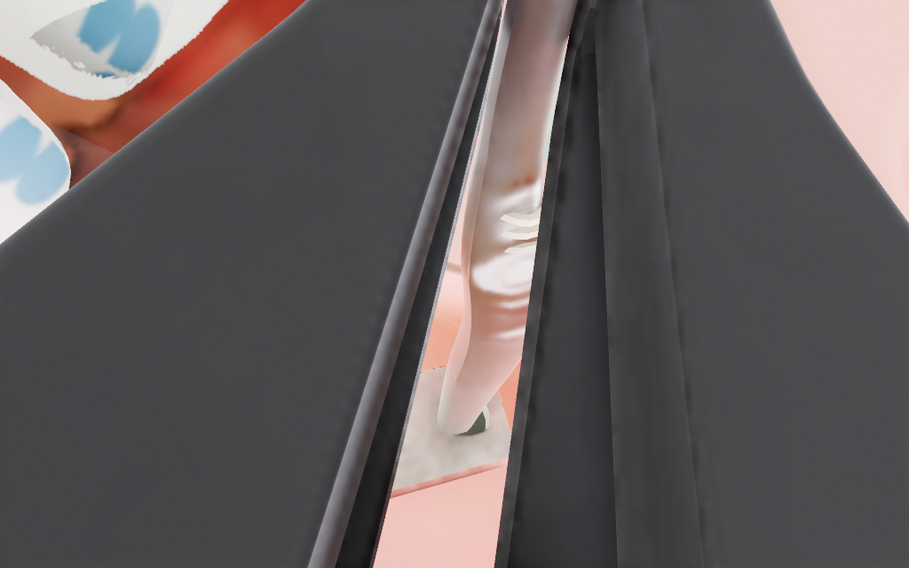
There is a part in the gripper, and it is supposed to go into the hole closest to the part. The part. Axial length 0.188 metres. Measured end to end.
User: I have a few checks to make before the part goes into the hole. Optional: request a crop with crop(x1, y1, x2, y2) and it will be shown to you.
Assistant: crop(390, 370, 500, 480)
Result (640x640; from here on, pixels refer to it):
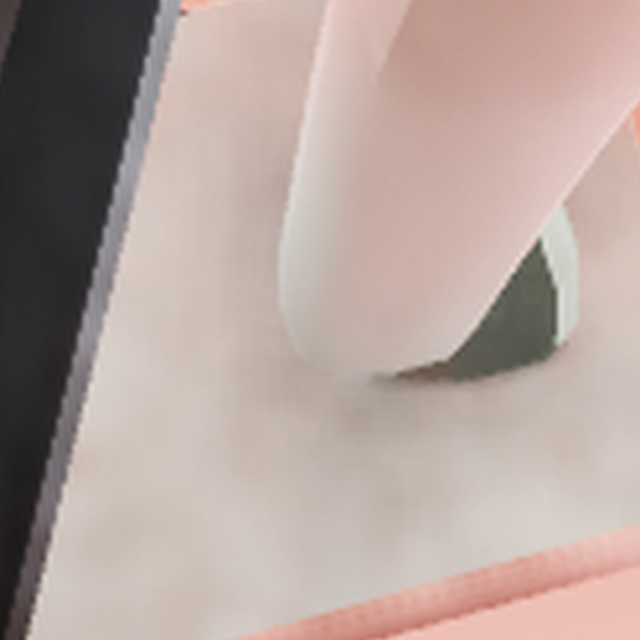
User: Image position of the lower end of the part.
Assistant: [377, 288]
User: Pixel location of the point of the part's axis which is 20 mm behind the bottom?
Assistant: [413, 175]
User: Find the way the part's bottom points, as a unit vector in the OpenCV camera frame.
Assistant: [-0.07, 0.36, 0.93]
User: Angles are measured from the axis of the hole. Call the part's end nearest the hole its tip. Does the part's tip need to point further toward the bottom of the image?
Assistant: No
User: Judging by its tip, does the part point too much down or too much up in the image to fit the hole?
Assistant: down
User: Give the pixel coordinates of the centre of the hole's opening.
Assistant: [450, 270]
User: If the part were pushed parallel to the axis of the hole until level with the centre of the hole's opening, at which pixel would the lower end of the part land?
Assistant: [372, 305]
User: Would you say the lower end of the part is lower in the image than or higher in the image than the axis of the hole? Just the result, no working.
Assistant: Lower
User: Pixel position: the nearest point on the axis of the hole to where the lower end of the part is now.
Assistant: [457, 252]
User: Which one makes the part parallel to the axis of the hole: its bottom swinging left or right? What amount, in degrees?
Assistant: 1° right
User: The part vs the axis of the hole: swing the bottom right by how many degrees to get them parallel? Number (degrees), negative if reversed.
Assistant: 1
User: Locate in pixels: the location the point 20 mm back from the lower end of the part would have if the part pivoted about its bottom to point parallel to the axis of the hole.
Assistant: [399, 212]
